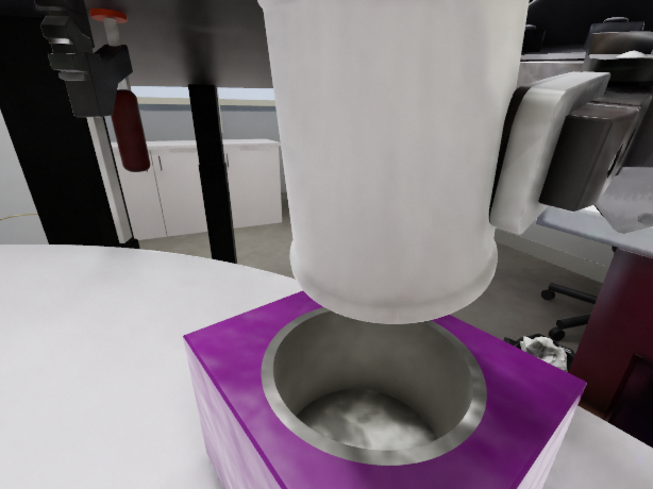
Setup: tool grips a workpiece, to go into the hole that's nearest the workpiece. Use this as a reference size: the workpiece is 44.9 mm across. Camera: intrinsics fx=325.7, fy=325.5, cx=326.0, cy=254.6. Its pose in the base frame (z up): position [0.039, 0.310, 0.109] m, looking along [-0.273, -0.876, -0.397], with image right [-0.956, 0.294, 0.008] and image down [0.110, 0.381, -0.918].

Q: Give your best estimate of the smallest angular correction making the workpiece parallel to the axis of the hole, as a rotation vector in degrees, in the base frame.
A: [11, -11, 0]
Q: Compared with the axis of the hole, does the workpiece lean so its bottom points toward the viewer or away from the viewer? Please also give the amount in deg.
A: 15° away
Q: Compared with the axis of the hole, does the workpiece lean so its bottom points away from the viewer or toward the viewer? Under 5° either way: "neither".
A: away
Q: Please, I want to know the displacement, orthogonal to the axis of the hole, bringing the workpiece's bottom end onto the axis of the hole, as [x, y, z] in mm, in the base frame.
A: [3.7, 2.1, 0.0]
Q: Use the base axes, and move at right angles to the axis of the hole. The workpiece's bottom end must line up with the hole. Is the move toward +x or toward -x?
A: +x
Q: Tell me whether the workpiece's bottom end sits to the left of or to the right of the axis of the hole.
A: right
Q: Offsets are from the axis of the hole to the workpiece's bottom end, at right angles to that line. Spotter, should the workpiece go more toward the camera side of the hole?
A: Yes
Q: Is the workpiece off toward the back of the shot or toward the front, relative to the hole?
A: Toward the back
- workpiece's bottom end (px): [388, 253]
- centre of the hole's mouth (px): [369, 359]
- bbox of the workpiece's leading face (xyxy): [293, 206, 494, 328]
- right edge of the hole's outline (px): [471, 373]
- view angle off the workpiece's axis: 53°
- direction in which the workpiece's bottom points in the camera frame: [0.13, 0.79, 0.60]
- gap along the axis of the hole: 2.86 cm
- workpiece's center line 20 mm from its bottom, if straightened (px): [396, 165]
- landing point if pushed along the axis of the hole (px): [379, 351]
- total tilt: 16°
